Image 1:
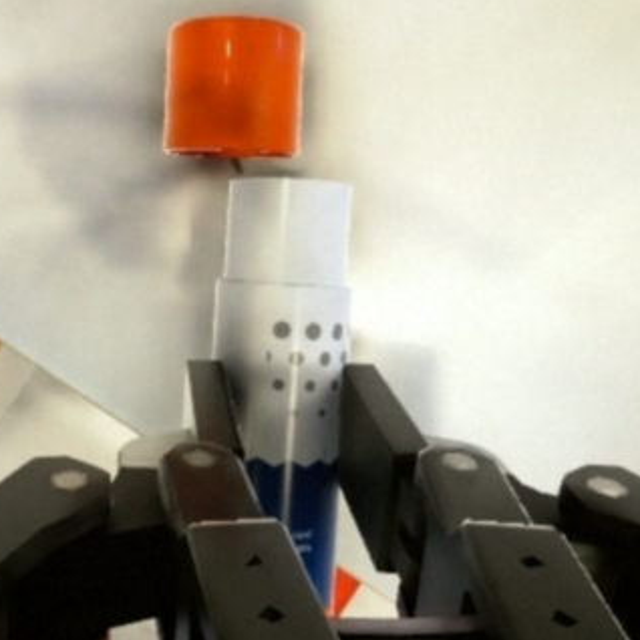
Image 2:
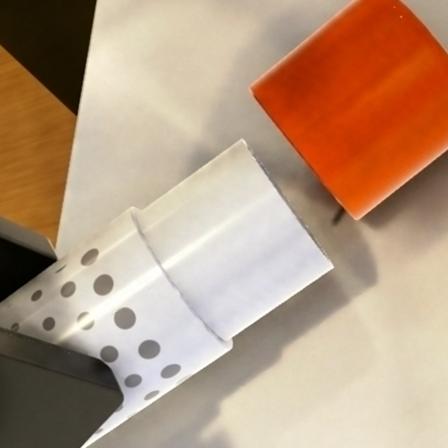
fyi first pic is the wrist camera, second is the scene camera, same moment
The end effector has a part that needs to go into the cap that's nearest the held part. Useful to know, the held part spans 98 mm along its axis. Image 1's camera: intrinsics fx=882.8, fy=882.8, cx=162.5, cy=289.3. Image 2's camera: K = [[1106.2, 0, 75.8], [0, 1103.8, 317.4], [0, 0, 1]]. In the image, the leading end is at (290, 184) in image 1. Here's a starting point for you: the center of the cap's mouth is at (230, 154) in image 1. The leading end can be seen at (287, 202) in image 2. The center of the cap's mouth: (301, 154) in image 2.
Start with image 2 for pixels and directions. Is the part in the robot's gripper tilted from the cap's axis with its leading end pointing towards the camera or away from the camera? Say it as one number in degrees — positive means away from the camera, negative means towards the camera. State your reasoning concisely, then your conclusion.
Leading end at (287, 202)
30 mm back along its center line: (126, 316)
If it were straight, that would be at (134, 325)
The difference has a component of 1.5 px towards the camera
At about 1.5 px/mm, that's 1.5 / 1.5 = 1.0 mm
Its tail end leans asin(1.0 / 30) = 2° that way, so its leading end points away from the camera
So: 2
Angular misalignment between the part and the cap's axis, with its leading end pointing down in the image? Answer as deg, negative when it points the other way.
4
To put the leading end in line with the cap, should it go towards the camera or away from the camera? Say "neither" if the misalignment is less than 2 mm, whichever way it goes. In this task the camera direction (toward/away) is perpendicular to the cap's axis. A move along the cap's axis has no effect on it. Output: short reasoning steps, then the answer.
Image 2: leading end at (287, 202), cap at (301, 154)
Image 1: leading end at (290, 184), cap at (230, 154)
Let g be the gap along the axis, d the offset away from image 2's camera, and s the offset downward in image 2
s ≈ 4.5 mm
In image 2 it looks 6.0 mm out along the axis: 1.0 g - 0.03 d = 6.0
In image 1 it looks 11.8 mm across the axis (right is positive): -0.75 d + 0.67 s = 11.8
Solving: g = 5.6 mm, d = -11.7 mm
So: Away
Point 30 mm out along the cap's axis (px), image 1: (224, 302)
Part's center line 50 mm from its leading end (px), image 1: (274, 438)
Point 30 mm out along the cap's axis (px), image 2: (156, 271)
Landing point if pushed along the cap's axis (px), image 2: (318, 178)
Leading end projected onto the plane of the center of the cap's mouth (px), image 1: (291, 154)
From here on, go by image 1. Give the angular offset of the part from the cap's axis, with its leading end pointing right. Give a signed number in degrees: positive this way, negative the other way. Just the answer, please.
1
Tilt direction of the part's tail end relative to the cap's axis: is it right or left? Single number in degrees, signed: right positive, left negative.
-1
